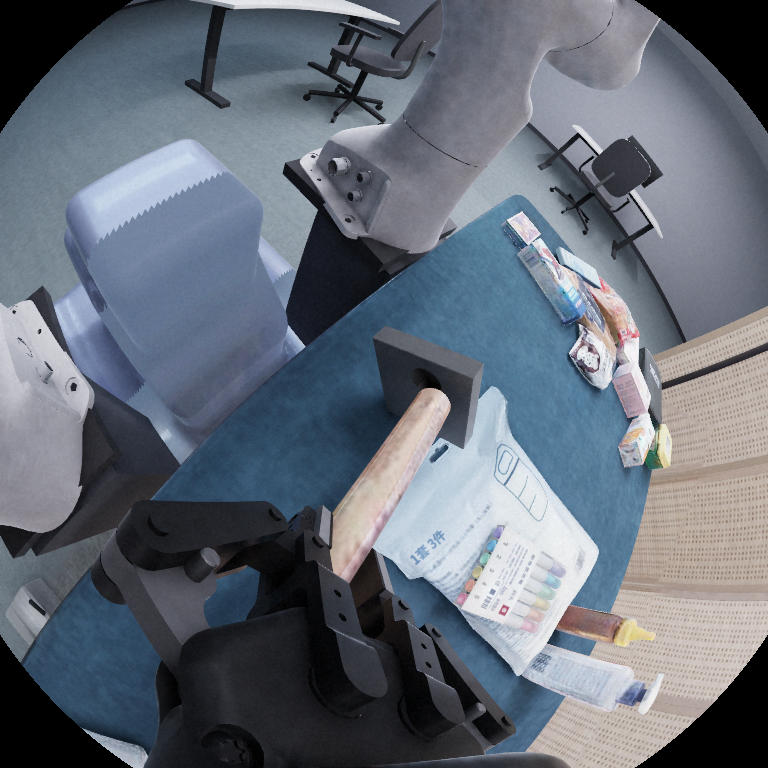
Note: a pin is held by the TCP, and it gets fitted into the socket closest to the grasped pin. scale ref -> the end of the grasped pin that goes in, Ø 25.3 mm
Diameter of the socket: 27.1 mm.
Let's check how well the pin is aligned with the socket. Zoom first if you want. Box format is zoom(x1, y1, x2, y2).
zoom(310, 320, 520, 530)
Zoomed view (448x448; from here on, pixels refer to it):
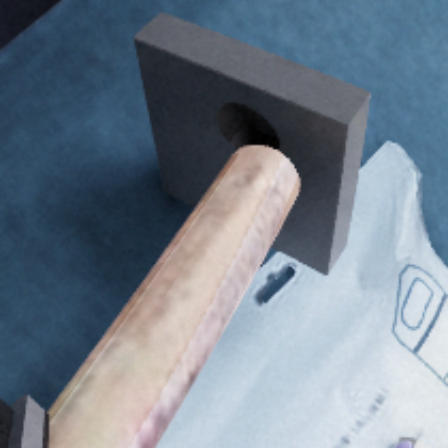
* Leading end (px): (265, 173)
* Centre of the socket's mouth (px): (247, 132)
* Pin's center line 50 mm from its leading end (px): (202, 276)
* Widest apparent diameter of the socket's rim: 75 px
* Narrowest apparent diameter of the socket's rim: 42 px
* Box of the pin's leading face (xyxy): [231, 142, 300, 203]
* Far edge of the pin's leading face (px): (248, 194)
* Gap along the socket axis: 17 mm
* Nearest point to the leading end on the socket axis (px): (221, 163)
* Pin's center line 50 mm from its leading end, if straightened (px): (176, 286)
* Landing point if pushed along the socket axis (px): (291, 140)
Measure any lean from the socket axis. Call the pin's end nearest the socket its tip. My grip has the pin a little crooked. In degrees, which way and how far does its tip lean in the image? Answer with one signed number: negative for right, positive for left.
4°
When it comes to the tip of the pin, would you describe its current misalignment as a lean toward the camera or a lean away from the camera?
Away
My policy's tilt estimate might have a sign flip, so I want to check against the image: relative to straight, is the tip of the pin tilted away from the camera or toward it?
The tip is tilted away from the camera.
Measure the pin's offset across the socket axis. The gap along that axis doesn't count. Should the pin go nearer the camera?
No
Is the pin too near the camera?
Yes
